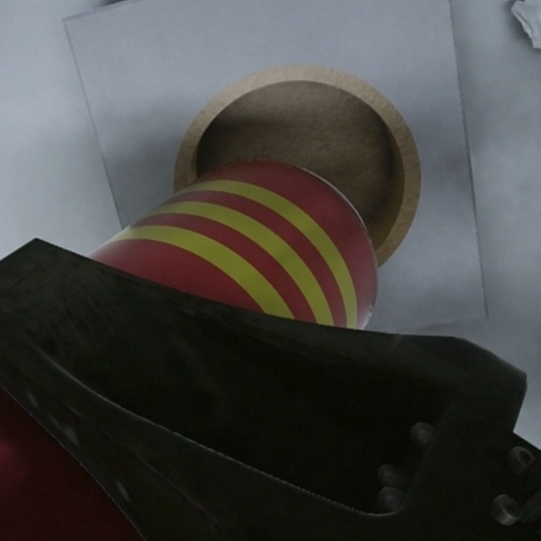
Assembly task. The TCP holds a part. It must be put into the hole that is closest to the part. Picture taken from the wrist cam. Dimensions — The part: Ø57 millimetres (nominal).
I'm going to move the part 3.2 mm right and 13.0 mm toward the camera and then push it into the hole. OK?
Not yet. Tilt the part's rear end 25 degrees right and 7 degrees toward the camera, pivoting on its leading end. Then make that move, and guide it straight in.
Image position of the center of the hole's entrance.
[293, 188]
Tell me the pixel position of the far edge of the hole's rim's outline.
[295, 286]
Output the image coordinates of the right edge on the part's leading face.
[376, 265]
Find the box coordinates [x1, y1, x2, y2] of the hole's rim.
[188, 80, 403, 285]
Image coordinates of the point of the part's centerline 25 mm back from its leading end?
[239, 292]
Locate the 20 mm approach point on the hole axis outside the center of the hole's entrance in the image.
[294, 210]
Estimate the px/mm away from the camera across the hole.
3.5
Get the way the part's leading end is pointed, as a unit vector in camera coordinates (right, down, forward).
[0.55, -0.43, 0.71]
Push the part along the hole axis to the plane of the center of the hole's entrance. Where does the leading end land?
[282, 233]
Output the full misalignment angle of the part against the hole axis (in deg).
26
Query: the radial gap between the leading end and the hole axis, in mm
13.4
